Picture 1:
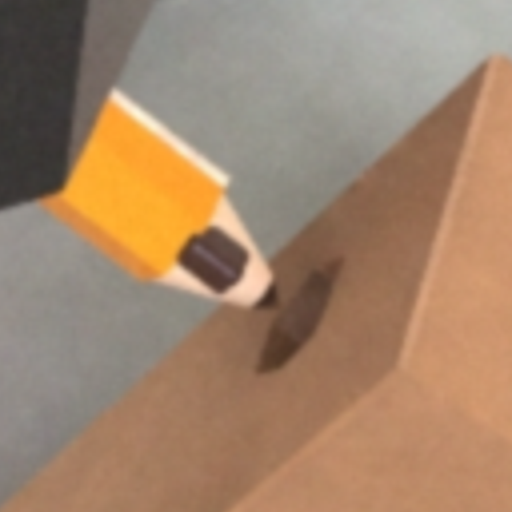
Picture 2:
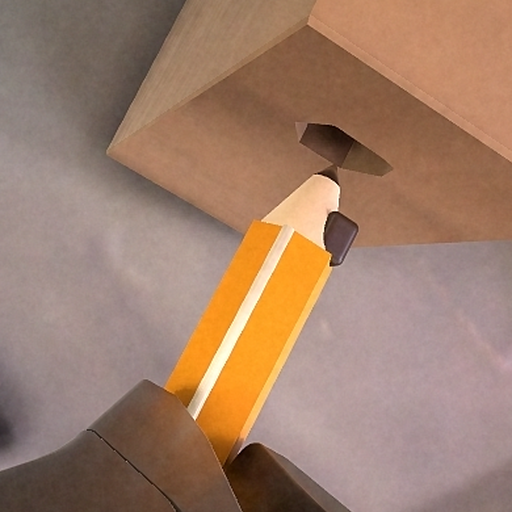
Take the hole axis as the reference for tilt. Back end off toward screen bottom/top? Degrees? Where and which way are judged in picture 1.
Toward screen top, 4°
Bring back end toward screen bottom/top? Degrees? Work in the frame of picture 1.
Toward screen bottom, 4°
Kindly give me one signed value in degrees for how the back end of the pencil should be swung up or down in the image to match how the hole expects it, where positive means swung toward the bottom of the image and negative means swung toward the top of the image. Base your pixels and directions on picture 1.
+4°
